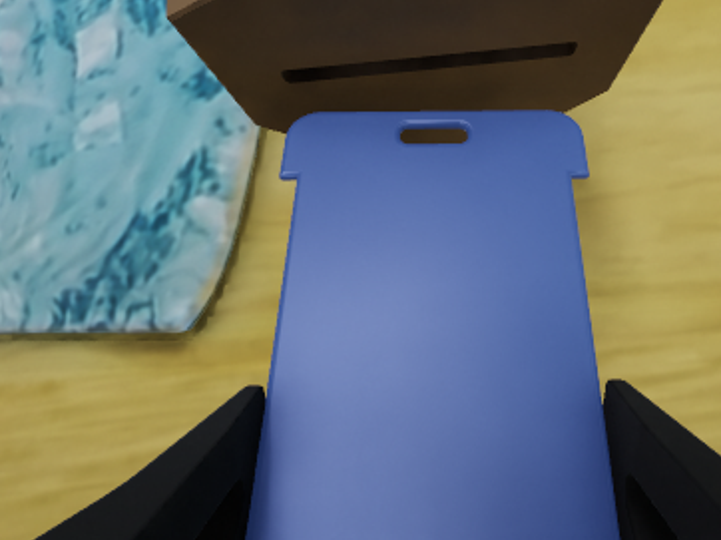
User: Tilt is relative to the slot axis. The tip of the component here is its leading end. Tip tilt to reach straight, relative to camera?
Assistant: 15.2° toward the camera.
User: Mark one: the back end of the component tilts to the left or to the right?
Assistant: left
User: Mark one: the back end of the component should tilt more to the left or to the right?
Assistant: right
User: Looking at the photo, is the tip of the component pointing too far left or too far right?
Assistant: It's pointing too far right.
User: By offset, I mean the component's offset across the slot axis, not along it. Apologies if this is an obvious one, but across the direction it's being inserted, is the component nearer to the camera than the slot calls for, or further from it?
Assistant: nearer
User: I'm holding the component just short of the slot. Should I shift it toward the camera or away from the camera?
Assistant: I should shift it away from the camera.
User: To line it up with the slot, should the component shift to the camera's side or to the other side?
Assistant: the other side
